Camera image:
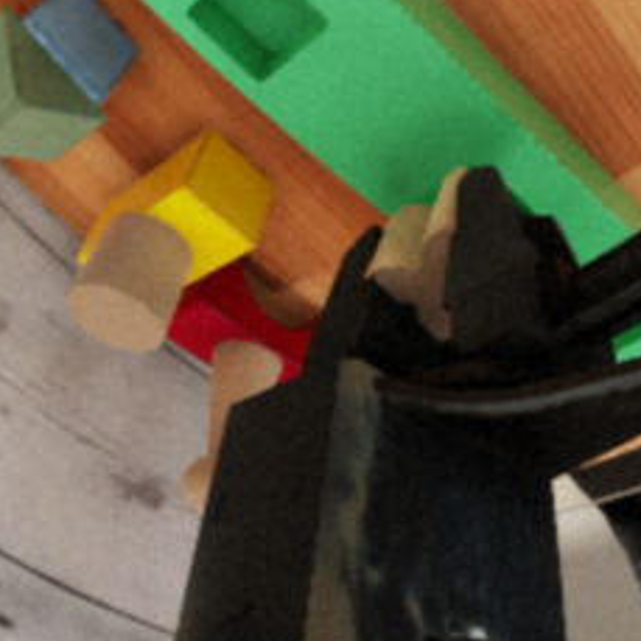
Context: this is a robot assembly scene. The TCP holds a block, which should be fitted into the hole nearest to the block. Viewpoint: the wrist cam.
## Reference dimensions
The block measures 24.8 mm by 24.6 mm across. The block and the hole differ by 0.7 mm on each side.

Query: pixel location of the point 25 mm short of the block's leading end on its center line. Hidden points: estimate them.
[440, 291]
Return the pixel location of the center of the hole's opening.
[470, 211]
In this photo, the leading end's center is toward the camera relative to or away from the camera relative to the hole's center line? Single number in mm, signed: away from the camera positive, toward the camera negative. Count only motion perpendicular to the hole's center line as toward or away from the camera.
-15
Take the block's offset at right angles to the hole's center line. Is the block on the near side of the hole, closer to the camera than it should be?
Yes
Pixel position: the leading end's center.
[459, 225]
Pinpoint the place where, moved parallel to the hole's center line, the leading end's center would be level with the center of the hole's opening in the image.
[458, 169]
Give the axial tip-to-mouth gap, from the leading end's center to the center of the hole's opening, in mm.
21 mm
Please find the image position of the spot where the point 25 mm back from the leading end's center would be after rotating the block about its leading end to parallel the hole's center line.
[459, 306]
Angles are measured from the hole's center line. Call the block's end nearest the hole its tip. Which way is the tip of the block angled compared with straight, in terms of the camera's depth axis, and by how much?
Away from the camera, 10°
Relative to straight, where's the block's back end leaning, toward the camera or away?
It's leaning toward the camera.
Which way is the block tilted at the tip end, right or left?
Right
